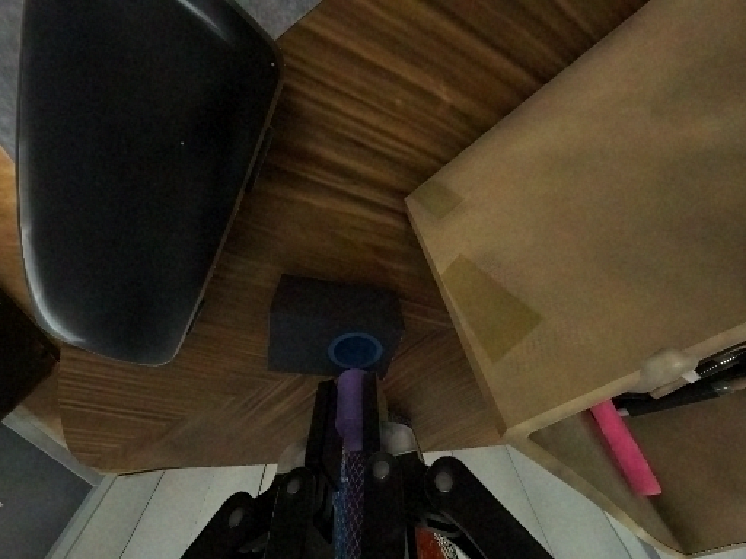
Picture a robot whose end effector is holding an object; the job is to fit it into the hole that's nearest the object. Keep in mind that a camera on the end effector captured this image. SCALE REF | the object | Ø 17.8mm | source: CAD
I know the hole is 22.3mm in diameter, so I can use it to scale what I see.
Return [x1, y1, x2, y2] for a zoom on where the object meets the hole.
[280, 320, 440, 480]
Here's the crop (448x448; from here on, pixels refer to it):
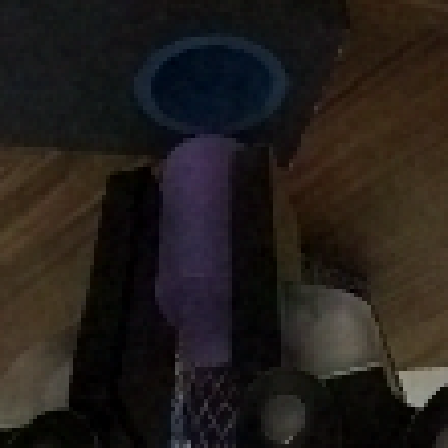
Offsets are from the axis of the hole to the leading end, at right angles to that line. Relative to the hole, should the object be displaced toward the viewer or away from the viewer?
Toward the viewer
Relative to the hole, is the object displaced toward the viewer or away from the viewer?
Away from the viewer
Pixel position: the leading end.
(211, 164)
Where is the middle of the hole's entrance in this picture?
(211, 88)
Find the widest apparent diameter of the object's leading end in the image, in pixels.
92 px
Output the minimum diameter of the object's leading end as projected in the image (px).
59 px
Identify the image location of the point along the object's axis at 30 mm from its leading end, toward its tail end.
(209, 332)
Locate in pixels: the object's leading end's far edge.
(212, 193)
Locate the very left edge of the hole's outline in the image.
(150, 90)
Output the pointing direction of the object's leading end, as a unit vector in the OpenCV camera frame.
[-0.04, -0.54, 0.84]
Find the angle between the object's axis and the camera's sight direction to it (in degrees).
52 deg
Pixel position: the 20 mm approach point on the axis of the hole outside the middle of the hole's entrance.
(213, 185)
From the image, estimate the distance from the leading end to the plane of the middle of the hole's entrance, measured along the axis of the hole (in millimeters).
8.6 mm
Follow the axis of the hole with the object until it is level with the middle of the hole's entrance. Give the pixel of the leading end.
(210, 125)
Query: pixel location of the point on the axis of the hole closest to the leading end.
(212, 127)
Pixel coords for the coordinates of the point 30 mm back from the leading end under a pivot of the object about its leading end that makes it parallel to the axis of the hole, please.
(214, 336)
